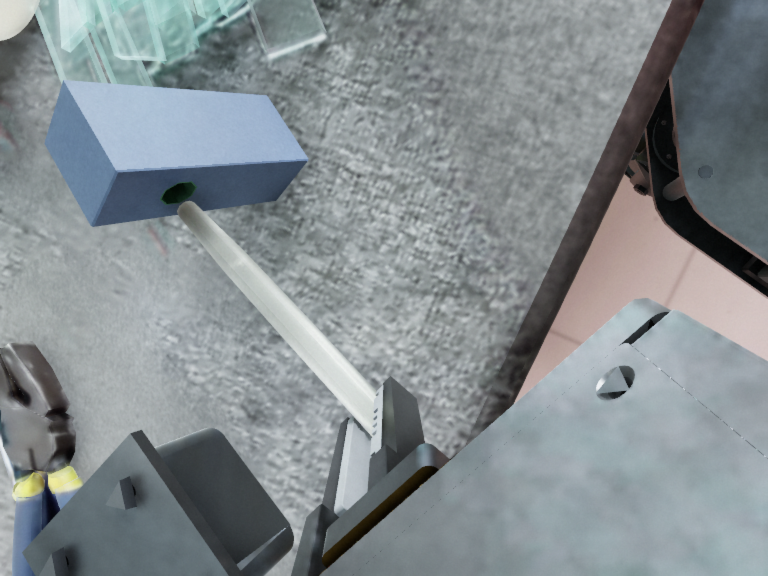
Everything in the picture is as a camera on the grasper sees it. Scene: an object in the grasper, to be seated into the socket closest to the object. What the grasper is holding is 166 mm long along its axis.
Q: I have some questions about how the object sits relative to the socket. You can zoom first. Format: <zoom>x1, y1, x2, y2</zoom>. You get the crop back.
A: <zoom>120, 150, 260, 290</zoom>
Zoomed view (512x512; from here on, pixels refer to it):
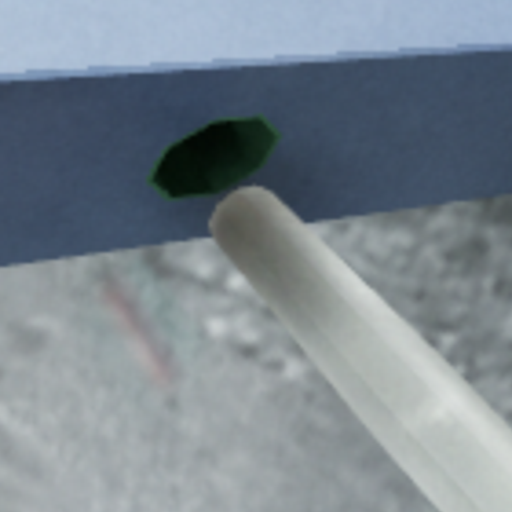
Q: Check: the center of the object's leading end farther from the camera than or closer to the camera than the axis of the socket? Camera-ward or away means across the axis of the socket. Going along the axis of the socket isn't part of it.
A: Farther
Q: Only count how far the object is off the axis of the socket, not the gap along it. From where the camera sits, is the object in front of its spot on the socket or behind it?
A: behind
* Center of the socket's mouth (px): [215, 158]
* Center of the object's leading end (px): [236, 208]
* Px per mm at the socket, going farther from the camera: 5.5
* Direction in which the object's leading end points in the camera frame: [-0.69, -0.71, 0.14]
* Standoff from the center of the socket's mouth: 0.001 m
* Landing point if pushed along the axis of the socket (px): [231, 199]
